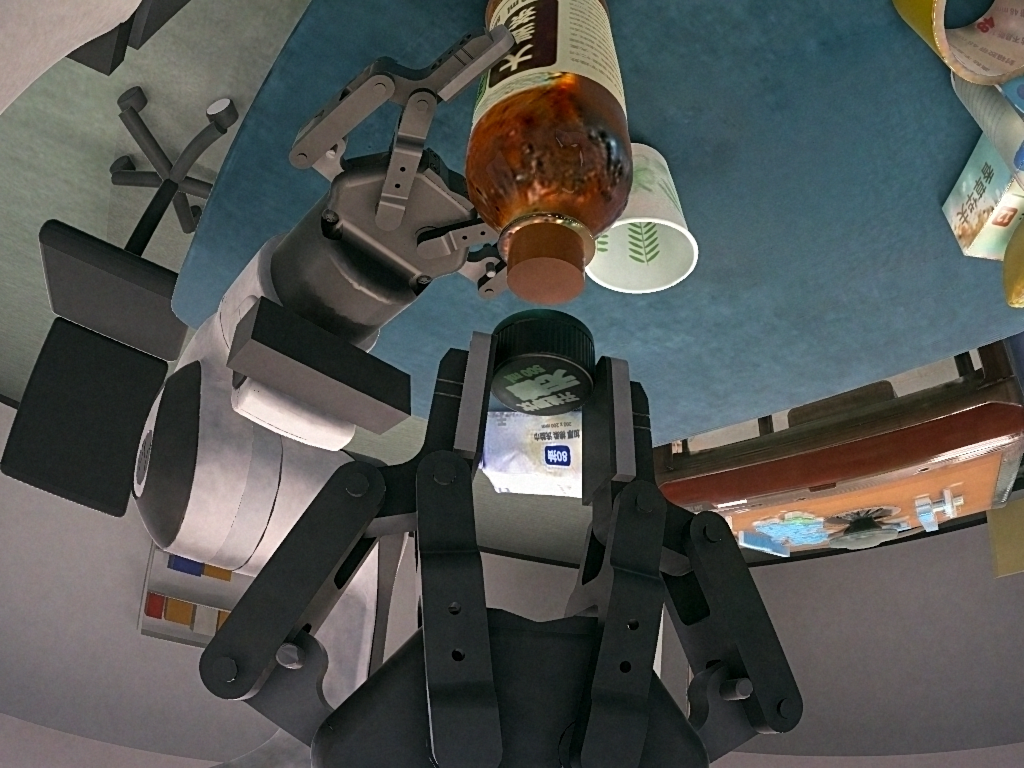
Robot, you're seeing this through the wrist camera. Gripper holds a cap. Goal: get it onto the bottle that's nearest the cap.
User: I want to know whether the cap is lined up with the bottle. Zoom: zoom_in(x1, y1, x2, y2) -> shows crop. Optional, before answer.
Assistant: zoom_in(430, 190, 680, 440)
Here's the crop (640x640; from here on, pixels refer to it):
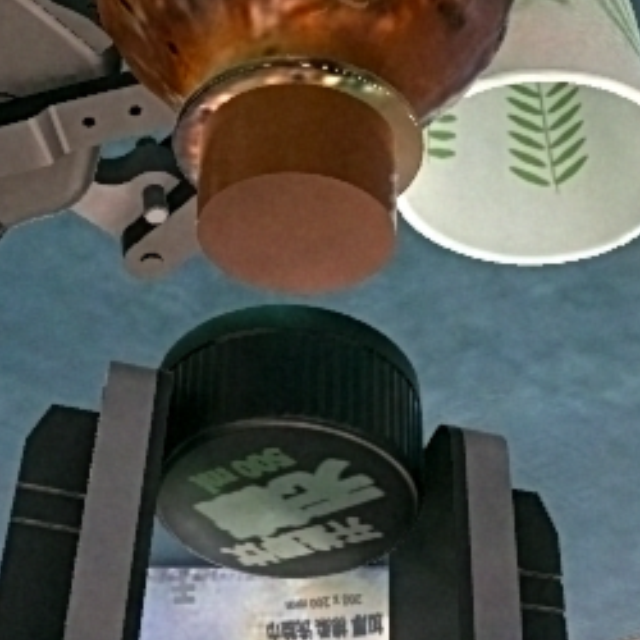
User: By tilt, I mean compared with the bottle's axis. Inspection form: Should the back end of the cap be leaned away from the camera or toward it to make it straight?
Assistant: The back end should be leaned 10° away from the camera.
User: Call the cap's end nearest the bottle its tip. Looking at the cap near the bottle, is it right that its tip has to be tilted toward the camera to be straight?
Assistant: Yes
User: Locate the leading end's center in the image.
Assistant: (287, 395)
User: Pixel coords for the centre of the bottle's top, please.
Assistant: (295, 237)
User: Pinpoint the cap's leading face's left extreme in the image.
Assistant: (155, 388)
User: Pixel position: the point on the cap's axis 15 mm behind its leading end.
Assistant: (283, 499)
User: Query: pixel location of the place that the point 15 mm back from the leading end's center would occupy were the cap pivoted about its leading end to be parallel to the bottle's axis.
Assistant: (280, 512)
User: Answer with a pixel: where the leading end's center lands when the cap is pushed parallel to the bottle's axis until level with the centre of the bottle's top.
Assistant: (297, 237)
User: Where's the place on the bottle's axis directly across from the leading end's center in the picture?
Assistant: (286, 395)
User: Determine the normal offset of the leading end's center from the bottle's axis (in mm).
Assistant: 0 mm
